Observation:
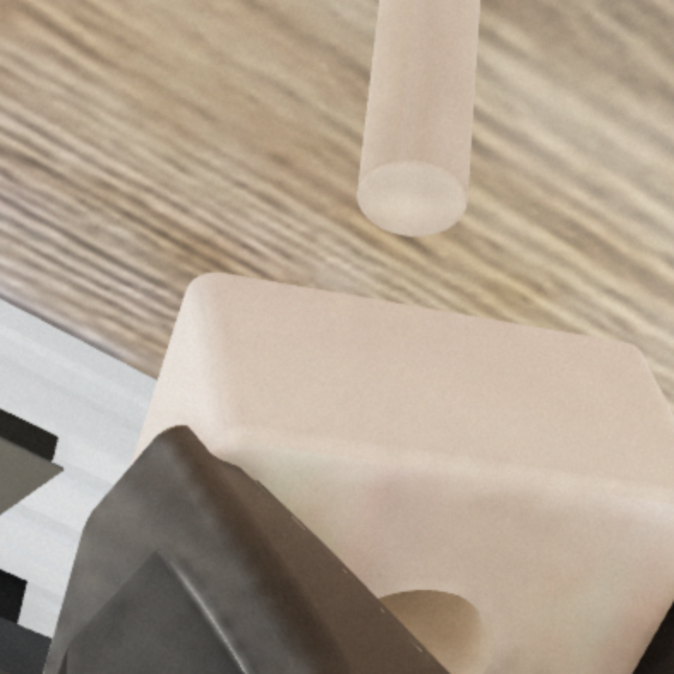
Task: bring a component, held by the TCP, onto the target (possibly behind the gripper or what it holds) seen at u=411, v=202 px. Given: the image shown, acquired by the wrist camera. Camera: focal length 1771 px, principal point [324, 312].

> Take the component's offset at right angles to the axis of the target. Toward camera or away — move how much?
6.6 mm away from the camera.
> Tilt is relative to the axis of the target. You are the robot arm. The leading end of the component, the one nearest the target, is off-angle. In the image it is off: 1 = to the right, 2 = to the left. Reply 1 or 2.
2
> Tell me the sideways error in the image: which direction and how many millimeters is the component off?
Left, 1.9 mm
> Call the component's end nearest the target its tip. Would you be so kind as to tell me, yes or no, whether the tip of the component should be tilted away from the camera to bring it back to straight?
No
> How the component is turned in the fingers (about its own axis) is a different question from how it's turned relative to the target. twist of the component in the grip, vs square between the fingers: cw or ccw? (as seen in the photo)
ccw
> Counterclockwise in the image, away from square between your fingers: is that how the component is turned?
Yes
